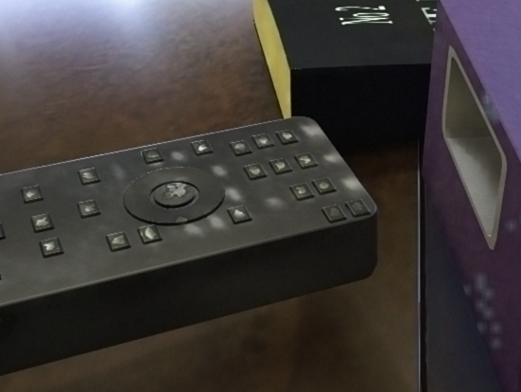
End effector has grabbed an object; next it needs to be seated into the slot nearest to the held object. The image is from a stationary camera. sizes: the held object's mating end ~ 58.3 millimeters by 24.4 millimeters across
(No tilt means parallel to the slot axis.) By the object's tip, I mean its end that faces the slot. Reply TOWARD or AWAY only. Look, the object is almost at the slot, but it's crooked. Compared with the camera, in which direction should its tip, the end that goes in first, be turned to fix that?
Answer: TOWARD
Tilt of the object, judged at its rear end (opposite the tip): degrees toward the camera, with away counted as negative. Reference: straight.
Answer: 9°
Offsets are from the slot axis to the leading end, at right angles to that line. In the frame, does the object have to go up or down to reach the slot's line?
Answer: It has to go up in the frame.
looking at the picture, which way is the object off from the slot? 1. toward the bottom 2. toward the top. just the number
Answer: 1
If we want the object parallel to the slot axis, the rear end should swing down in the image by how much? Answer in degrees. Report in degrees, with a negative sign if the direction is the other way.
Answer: -10
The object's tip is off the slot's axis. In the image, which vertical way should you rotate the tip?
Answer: Down
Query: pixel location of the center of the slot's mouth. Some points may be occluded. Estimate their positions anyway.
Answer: [470, 143]
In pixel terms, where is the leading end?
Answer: [346, 191]
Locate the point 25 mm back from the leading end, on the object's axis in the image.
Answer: [264, 209]
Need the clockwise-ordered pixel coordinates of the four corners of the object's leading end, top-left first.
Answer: [313, 114], [382, 209], [381, 272], [315, 175]
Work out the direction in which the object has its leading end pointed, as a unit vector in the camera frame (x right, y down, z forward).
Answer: [0.89, -0.24, 0.40]
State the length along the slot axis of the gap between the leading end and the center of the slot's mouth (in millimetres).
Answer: 38.6 mm
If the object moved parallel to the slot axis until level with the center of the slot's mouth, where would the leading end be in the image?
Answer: [471, 185]
